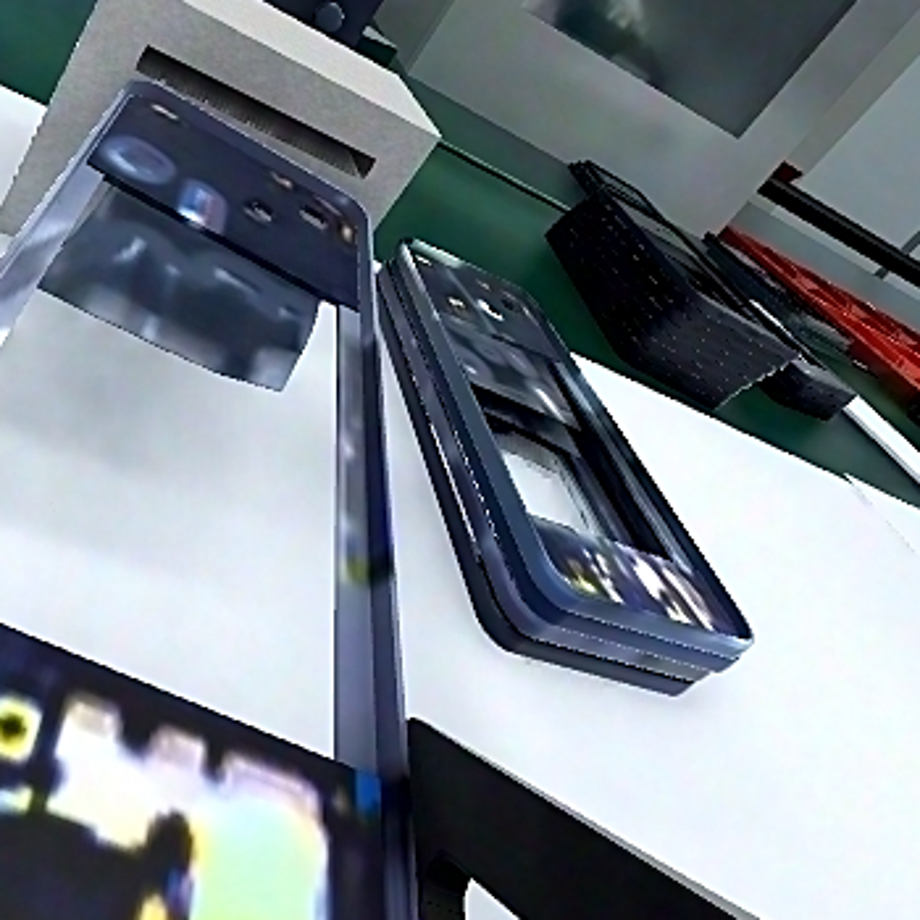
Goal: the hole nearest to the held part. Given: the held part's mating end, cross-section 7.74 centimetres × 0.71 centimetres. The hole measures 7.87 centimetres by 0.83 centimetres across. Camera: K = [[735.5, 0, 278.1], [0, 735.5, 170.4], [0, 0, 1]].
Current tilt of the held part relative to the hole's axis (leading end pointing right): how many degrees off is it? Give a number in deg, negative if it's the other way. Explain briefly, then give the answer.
Leading end at (251, 148)
50 mm back along its center line: (227, 246)
If it were straight, that would be at (266, 245)
The difference has a component of 38.7 px left
At about 4.47 px/mm, that's 38.7 / 4.47 = 8.7 mm
Its rear end leans asin(8.7 / 50) = 10° that way, so its leading end points right
Answer: 10

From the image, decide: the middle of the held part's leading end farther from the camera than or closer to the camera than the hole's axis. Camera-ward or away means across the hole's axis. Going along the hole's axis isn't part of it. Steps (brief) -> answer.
Leading end at (251, 148), hole at (261, 116)
Gap along the axis ≈ 12.9 mm
Pushed straight in, it lands at (248, 130)
Its miss has a component of 10.7 px farther from the camera
Scale that way ≈ 3.06 px/mm
Offset = 10.7 / 3.06 = 3.5 mm
Answer: Farther

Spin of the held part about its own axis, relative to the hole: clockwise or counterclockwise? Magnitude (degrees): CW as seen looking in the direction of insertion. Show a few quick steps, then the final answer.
Across its leading end, its midline runs from (144, 87) to (351, 207)
Matched to the hole, that would run from (143, 89) to (352, 205)
So it's rolled about 1° clockwise
Answer: Clockwise, 1°
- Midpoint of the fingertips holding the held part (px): (123, 651)
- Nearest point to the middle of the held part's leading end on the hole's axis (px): (265, 135)
